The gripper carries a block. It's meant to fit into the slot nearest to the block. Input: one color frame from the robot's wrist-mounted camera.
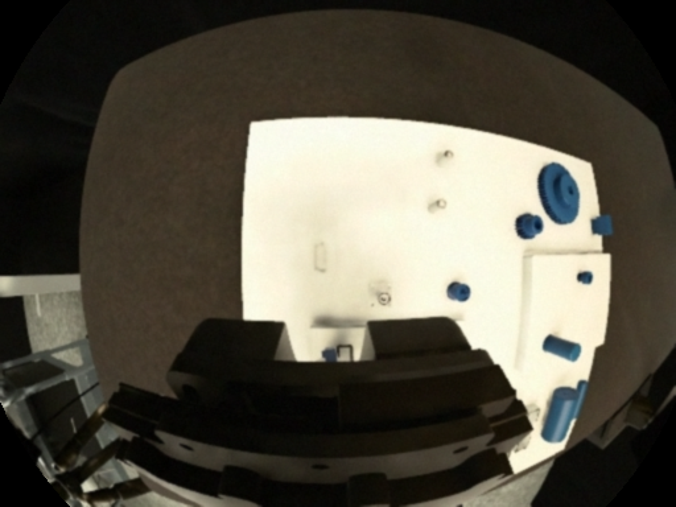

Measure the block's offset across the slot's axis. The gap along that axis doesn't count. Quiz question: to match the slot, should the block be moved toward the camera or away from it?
Away from it

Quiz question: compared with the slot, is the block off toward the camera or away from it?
Toward it

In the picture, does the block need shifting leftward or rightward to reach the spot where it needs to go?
It needs shifting rightward.

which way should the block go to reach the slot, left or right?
right

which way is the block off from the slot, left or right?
left

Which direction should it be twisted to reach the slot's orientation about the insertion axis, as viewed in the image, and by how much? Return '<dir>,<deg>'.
clockwise,9

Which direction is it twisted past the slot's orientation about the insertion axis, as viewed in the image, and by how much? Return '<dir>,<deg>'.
counterclockwise,9
